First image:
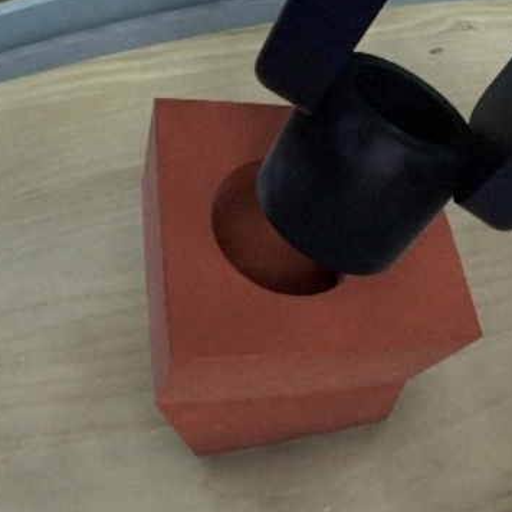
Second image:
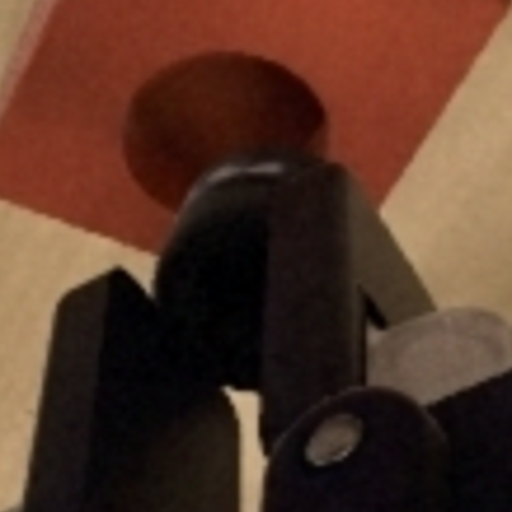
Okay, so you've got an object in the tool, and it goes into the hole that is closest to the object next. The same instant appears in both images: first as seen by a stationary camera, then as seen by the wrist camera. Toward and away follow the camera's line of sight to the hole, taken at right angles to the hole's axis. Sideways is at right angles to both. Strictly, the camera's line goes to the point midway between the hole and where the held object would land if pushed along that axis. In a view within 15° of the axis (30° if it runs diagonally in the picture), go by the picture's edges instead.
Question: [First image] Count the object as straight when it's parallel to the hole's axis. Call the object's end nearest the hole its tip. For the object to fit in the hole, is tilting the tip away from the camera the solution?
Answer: Yes

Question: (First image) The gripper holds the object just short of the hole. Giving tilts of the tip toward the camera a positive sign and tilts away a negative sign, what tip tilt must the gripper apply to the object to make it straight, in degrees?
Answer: -16°

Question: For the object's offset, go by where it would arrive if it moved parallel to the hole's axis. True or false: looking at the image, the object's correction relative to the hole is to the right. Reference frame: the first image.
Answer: False

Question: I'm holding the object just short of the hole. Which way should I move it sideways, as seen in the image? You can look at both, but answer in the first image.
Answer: Left.

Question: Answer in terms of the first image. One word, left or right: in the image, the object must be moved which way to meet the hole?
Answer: left

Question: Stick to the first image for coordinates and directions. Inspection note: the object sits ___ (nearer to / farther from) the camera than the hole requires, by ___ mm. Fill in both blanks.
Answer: Nearer to, 4.6 mm
